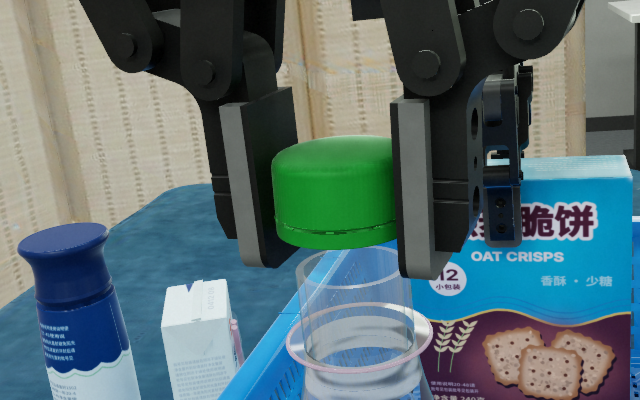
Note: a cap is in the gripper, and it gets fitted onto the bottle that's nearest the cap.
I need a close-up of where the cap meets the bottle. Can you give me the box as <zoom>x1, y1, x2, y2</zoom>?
<zoom>230, 120, 490, 380</zoom>
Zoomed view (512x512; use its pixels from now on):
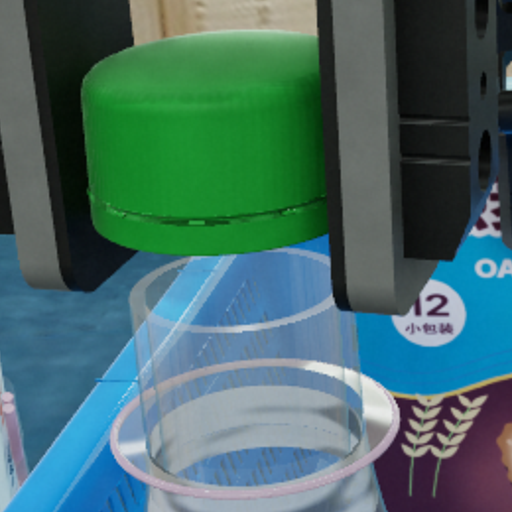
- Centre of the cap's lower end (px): (229, 206)
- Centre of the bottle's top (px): (239, 287)
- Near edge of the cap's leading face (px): (234, 255)
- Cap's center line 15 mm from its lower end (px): (218, 76)
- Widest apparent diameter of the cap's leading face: 276 px
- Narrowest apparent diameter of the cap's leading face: 90 px
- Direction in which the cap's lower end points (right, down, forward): [0.09, 0.95, 0.29]
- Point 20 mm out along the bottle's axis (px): (221, 114)
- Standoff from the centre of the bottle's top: 8.5 mm
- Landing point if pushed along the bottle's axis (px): (236, 278)
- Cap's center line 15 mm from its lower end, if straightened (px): (215, 76)
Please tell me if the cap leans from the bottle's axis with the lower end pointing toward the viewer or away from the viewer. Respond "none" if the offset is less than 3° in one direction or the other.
none
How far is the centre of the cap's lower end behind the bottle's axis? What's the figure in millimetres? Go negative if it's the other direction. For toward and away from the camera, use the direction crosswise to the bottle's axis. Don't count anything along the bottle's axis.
2.8
